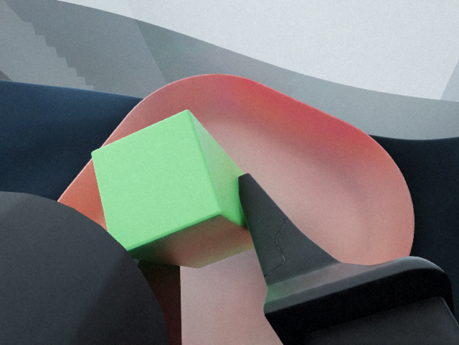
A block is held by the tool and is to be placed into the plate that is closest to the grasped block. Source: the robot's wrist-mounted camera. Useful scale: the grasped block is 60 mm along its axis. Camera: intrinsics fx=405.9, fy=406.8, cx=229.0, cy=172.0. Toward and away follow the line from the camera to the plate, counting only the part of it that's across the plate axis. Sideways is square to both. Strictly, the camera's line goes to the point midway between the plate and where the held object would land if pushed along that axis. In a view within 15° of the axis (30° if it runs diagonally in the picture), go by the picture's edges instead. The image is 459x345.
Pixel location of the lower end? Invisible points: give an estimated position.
(221, 219)
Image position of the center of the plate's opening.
(220, 225)
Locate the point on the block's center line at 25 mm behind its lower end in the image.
(199, 207)
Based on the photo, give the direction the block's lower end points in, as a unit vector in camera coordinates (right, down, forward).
[0.27, 0.27, 0.93]
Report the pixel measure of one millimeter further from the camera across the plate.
2.4
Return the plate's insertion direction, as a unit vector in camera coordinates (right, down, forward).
[0.10, 0.41, 0.90]
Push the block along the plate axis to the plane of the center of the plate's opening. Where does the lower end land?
(223, 225)
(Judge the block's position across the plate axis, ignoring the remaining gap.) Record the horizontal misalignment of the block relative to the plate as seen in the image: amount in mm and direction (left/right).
1.0 mm right
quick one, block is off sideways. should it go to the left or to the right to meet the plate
to the left
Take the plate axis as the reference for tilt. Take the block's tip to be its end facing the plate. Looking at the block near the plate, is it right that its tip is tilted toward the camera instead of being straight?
No
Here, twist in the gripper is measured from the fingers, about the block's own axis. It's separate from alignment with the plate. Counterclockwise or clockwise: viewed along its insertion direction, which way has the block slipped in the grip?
It has slipped counterclockwise in the grip.
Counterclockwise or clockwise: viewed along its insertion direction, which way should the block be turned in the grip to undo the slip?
It should be turned clockwise in the grip.
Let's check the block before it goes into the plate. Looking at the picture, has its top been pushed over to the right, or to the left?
Left
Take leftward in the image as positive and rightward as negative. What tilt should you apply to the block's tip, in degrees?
12°
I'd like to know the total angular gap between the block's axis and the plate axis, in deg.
13°
